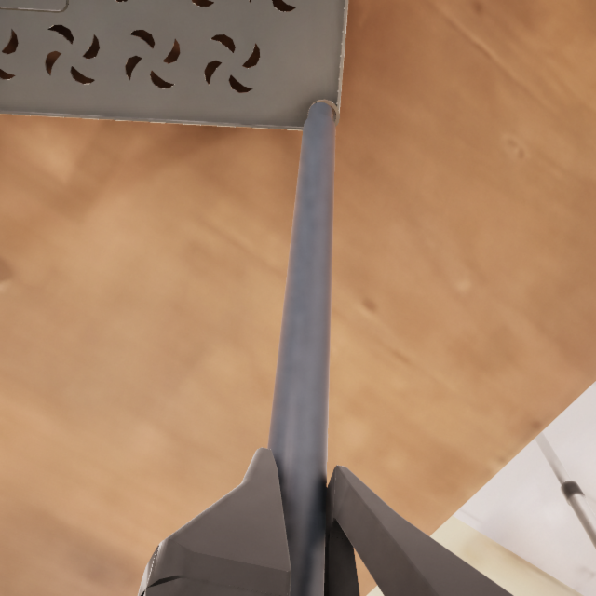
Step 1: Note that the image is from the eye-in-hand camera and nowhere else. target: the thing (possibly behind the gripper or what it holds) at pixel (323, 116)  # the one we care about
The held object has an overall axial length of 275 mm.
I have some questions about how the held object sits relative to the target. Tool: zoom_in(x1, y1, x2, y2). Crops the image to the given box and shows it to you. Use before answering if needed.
zoom_in(280, 70, 380, 170)
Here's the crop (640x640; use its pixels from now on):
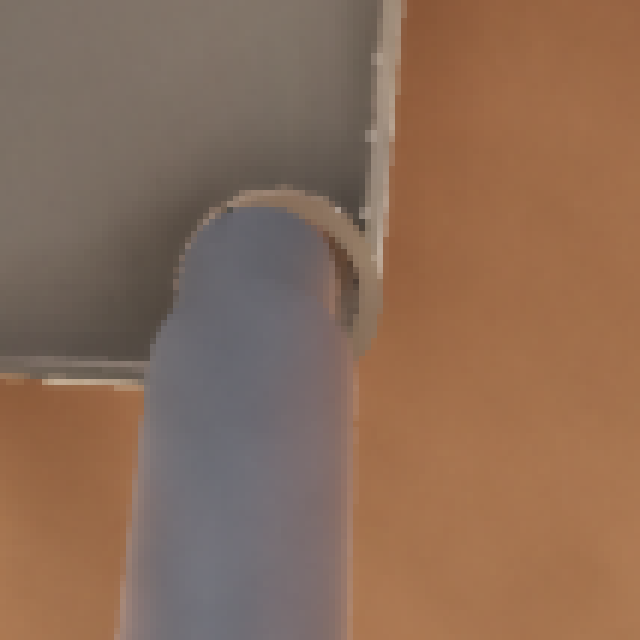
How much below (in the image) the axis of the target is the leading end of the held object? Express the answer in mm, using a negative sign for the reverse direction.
-2.4
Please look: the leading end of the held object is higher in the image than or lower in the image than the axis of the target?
higher
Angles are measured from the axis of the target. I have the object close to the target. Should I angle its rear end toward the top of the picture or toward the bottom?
Top
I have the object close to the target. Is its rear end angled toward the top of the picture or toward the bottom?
Bottom
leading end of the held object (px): (258,281)
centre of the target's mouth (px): (279,298)
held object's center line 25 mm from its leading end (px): (248,416)
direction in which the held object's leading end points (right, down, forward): [0.05, -0.62, 0.79]
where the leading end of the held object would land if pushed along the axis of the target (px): (255,268)
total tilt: 14 deg
